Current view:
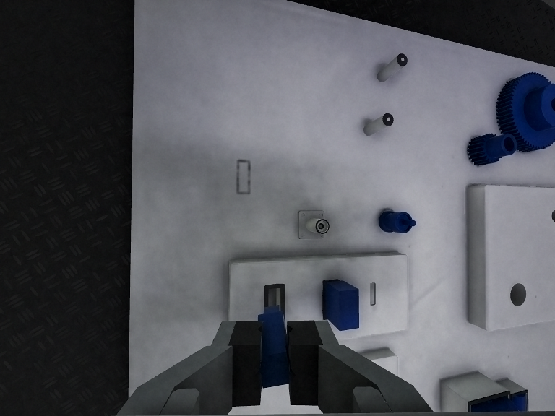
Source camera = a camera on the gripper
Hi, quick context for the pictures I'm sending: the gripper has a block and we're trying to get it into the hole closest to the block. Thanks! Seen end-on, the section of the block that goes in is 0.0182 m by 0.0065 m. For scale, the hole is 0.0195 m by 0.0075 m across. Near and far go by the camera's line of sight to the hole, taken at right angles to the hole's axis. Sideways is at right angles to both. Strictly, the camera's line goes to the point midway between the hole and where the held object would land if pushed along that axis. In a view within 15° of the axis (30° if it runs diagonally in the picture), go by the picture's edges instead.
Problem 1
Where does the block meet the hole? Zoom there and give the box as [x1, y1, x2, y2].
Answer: [190, 250, 340, 400]
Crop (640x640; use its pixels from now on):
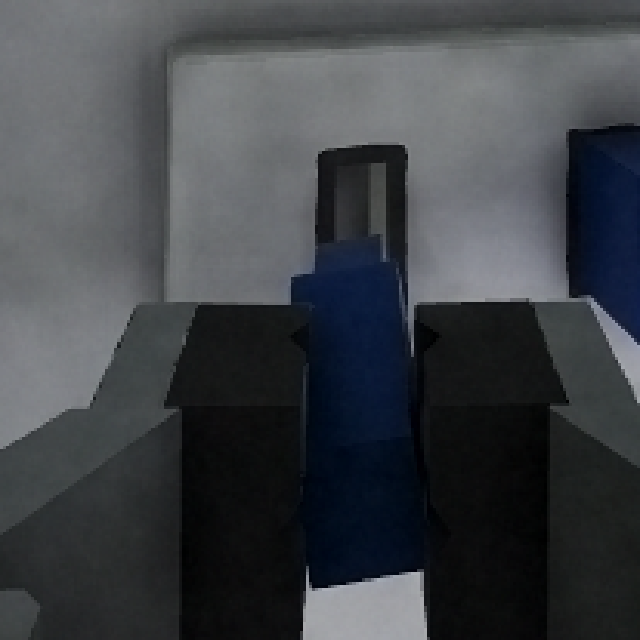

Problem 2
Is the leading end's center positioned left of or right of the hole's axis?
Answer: Left

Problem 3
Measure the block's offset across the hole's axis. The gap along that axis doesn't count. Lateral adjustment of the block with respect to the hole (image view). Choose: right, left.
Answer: Right

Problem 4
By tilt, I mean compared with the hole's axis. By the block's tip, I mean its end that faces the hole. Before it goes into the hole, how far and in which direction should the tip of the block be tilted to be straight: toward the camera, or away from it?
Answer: 8° toward the camera

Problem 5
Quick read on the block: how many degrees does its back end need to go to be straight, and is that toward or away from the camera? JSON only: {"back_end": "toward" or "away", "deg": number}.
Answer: {"back_end": "away", "deg": 8}

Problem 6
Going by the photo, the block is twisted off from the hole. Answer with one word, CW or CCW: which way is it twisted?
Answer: CCW

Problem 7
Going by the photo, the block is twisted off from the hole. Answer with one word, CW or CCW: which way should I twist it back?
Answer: CW

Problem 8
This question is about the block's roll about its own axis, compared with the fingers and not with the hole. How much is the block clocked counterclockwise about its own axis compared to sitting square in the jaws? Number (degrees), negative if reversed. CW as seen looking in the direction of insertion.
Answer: 10

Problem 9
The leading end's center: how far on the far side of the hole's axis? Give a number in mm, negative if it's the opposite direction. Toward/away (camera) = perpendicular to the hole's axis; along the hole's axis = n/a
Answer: -7.1

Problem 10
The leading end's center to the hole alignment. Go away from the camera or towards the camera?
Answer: Away

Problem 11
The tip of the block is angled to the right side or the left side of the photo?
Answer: It is angled to the right side.

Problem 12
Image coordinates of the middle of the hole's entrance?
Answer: (362,237)

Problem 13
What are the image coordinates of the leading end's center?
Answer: (364,331)

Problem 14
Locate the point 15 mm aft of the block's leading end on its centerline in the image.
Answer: (363,421)

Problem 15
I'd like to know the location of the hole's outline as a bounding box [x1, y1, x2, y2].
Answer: [334, 161, 390, 315]

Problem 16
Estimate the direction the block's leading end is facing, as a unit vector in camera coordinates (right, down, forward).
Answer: [0.00, 0.03, 1.00]

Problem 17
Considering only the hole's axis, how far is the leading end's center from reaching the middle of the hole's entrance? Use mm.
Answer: 31.2 mm

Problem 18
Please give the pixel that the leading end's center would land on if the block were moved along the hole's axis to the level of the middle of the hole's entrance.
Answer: (307,211)

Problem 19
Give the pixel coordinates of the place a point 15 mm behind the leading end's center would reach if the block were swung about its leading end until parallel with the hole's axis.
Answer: (407,421)
